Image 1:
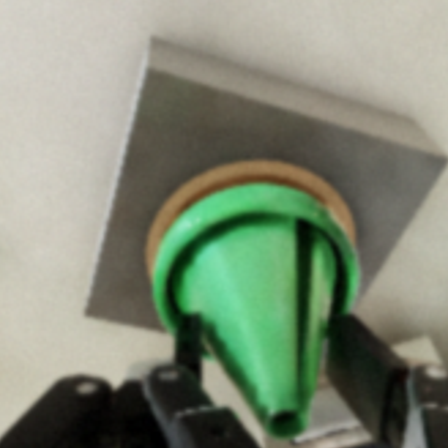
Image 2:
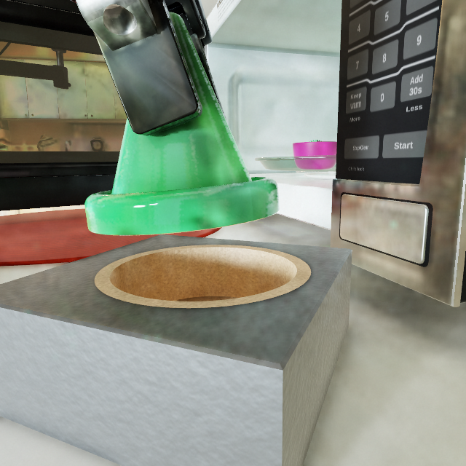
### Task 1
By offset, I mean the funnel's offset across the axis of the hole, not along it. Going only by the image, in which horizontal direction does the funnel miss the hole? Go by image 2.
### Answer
Leftward
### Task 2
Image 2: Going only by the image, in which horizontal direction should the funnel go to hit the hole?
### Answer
Rightward
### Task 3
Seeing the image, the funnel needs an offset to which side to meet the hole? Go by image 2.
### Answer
The right
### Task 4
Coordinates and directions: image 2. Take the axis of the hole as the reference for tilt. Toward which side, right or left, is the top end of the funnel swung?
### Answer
left
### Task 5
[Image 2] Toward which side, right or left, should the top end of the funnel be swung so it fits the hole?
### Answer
right
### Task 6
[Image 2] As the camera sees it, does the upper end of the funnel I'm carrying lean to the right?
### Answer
No
